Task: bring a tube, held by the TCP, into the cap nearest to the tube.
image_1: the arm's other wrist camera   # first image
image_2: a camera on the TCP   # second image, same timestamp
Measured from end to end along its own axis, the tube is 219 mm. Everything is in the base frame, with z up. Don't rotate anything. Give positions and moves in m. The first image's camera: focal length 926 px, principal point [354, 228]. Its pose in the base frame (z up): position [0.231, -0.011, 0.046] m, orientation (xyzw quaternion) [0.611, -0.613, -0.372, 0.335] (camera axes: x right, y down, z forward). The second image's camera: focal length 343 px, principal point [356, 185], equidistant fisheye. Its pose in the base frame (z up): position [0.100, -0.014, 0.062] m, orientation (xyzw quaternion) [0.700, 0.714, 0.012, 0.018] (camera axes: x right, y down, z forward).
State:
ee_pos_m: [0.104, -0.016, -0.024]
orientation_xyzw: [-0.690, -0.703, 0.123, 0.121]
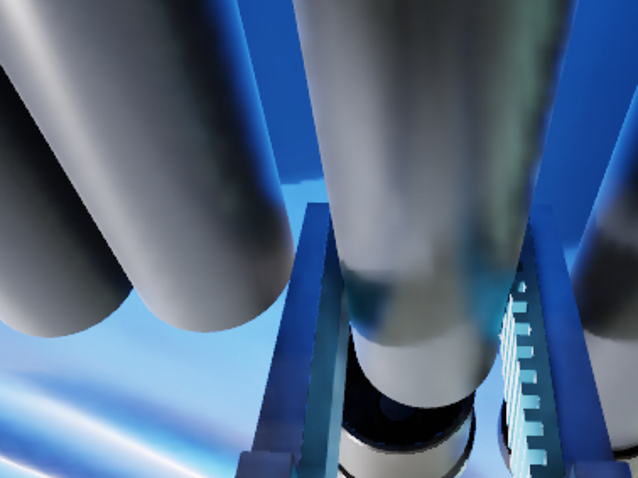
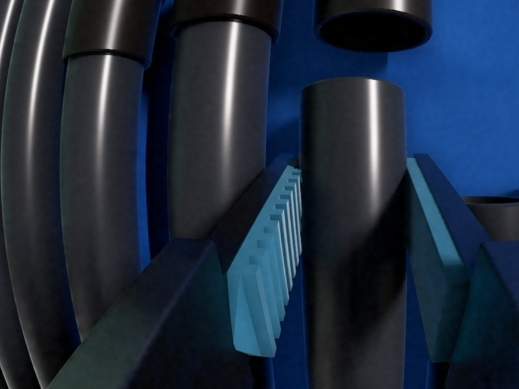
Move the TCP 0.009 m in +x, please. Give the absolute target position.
[0.113, -0.016, -0.024]
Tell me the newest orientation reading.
[-0.690, -0.703, 0.123, 0.121]
